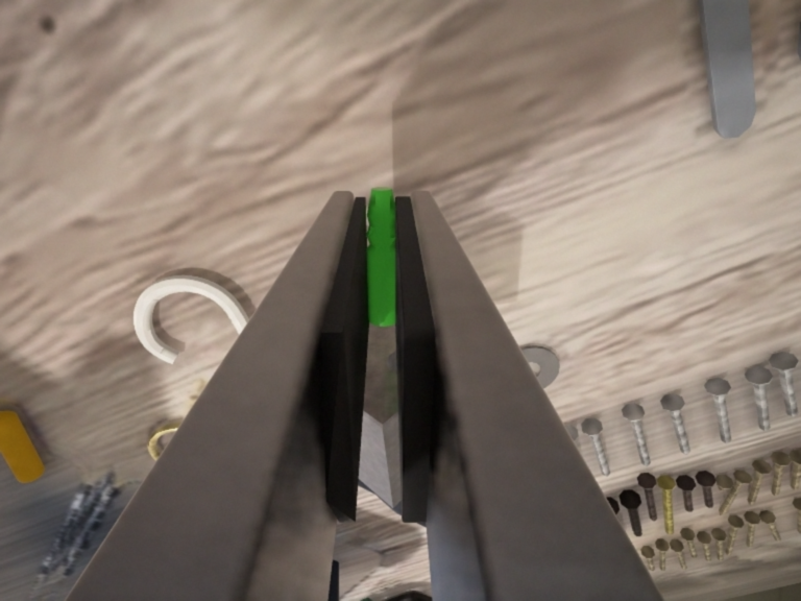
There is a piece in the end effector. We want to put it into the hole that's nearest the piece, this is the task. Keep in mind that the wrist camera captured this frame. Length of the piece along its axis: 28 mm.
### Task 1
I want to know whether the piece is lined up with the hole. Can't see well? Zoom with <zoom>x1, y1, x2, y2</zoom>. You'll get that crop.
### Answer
<zoom>220, 100, 510, 390</zoom>
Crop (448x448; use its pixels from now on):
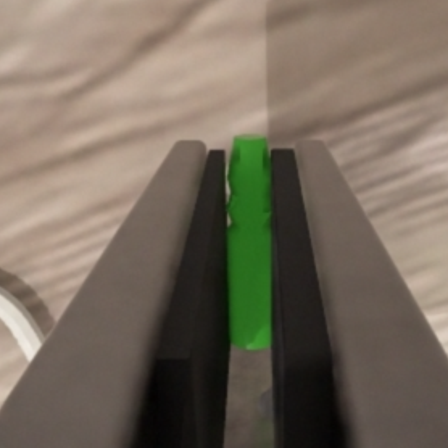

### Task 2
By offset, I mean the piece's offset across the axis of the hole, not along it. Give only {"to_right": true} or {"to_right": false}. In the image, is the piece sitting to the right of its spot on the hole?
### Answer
{"to_right": false}

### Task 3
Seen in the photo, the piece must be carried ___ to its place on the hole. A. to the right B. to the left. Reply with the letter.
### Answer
A

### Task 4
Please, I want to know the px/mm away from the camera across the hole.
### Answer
4.7

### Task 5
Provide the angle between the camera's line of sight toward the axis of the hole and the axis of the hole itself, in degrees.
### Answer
49°

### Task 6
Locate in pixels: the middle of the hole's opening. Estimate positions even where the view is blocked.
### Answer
(289, 403)

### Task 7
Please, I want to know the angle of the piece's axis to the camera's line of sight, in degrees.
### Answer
63°

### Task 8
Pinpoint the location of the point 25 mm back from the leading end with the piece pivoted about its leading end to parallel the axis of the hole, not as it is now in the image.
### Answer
(234, 170)

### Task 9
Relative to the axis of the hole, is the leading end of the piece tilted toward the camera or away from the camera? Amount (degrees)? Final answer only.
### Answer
Toward, 9°

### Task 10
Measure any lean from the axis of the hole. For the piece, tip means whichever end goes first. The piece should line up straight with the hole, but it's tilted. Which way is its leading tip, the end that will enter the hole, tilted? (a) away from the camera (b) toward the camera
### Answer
b

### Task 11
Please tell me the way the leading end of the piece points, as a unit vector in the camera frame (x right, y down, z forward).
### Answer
[0.00, 0.91, 0.41]

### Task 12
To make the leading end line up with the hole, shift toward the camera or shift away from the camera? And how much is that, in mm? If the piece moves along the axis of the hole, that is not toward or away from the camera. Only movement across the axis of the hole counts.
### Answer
Toward, 5.6 mm

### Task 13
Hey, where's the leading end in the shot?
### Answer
(252, 338)

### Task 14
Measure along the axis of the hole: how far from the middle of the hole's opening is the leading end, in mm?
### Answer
7.6 mm

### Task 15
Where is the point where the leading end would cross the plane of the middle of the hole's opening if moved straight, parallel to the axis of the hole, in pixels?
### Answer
(257, 380)

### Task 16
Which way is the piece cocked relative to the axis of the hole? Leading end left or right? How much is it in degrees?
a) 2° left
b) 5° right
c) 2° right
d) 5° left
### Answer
d

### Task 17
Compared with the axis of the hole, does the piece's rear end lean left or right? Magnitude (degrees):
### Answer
Right, 5°

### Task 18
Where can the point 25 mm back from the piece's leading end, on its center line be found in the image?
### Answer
(250, 161)

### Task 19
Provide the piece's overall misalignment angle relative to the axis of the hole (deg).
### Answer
10°
